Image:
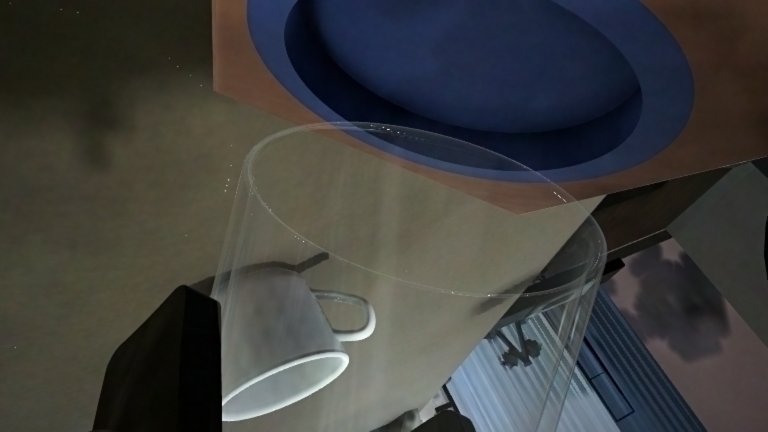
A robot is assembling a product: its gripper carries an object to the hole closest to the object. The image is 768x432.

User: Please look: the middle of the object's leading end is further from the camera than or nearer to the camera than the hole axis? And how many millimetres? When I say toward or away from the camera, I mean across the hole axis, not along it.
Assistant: Further, 3.4 mm
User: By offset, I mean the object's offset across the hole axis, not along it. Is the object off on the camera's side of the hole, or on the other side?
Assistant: the other side
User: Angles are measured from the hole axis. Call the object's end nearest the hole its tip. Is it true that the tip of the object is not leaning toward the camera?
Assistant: Yes
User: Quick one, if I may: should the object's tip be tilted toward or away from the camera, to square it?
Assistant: Toward
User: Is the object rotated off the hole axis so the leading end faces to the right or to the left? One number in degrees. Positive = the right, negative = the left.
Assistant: -1
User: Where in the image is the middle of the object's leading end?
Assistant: [414, 230]
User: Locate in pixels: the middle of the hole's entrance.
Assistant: [450, 98]
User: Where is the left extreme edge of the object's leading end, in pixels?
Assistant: [247, 184]
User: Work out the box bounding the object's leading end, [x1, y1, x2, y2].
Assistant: [244, 119, 607, 296]
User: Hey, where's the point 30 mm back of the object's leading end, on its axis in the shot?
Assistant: [377, 370]
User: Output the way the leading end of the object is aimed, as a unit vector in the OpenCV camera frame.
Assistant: [0.26, -0.88, 0.40]
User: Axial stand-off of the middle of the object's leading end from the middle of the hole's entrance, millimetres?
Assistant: 30.6 mm
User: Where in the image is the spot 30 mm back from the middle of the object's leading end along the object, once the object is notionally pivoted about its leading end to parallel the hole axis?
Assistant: [374, 370]
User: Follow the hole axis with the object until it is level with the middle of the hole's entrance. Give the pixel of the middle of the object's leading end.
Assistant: [450, 106]
